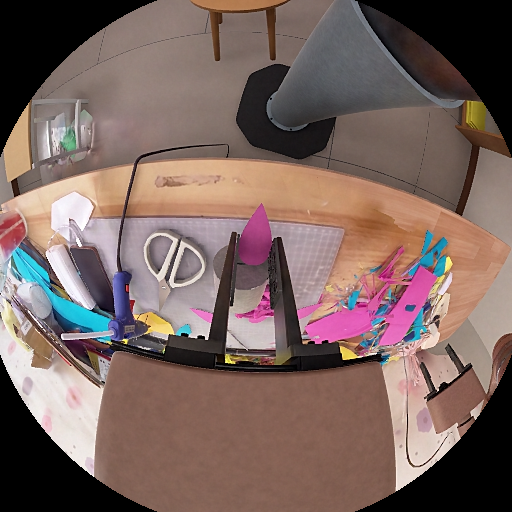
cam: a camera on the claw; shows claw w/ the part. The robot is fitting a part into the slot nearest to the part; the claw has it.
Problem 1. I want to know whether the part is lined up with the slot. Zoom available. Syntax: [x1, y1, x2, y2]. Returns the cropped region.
[200, 160, 320, 280]
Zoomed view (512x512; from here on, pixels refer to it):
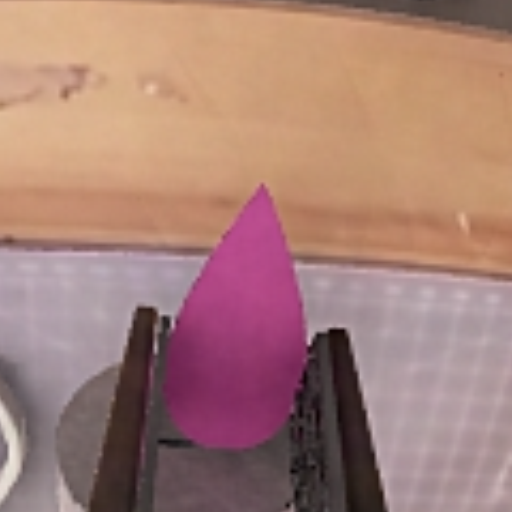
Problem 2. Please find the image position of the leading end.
(222, 447)
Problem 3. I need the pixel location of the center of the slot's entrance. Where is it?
(180, 443)
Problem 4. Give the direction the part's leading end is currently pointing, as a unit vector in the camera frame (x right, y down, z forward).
[-0.11, 0.65, 0.75]
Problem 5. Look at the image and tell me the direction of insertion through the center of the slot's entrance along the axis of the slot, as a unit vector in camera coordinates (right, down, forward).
[-0.13, 0.63, 0.77]
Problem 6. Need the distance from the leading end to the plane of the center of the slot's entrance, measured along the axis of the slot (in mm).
2.6 mm
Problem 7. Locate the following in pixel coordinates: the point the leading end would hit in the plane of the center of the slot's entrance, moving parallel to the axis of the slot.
(221, 454)
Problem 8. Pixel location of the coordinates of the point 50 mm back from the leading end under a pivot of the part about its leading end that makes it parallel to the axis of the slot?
(257, 265)
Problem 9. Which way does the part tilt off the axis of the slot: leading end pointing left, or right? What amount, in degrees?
Right, 1 degree
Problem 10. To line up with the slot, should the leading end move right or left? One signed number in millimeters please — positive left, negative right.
8.7
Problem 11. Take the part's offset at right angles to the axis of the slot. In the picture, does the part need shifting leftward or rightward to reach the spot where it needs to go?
It needs shifting leftward.
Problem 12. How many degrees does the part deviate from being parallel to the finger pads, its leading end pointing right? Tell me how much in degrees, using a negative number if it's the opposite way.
2
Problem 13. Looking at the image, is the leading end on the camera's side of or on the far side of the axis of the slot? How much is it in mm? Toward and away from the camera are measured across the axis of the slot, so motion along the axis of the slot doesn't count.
Camera's side, 1.1 mm
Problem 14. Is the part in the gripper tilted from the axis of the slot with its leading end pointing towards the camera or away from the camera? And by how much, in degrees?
Towards, 2 degrees
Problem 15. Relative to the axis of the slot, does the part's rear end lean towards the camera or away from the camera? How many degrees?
Away, 2 degrees
